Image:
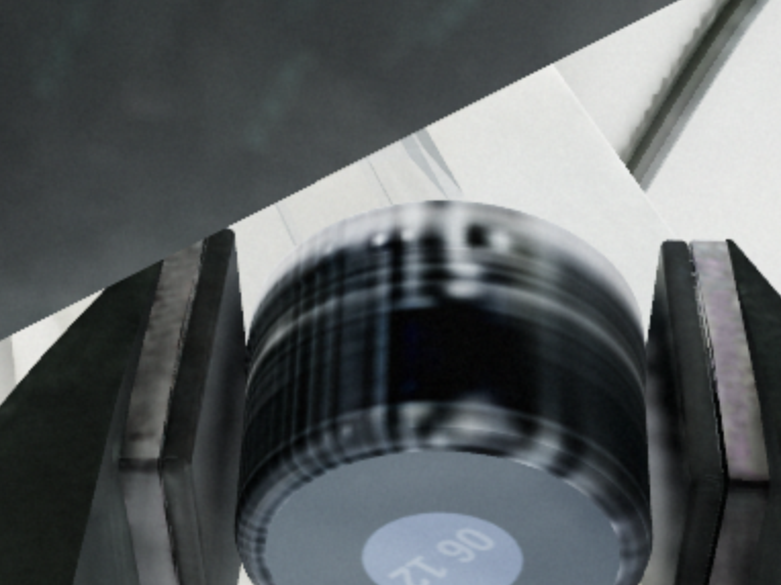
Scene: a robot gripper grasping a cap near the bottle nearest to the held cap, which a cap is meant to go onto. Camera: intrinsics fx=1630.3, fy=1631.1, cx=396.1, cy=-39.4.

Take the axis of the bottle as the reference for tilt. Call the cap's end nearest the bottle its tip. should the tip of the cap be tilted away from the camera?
no
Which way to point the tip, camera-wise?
Toward the camera.
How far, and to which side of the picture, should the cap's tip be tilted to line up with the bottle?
23° to the left
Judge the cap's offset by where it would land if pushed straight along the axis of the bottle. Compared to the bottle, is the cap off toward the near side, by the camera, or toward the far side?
Toward the near side, 2.9 mm.
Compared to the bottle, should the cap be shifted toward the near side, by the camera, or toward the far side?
Toward the far side, 2.9 mm.
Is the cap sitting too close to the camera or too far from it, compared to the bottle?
Too close
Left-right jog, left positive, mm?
5.4 mm
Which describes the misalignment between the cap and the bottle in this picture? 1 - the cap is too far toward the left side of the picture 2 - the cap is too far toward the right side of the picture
2
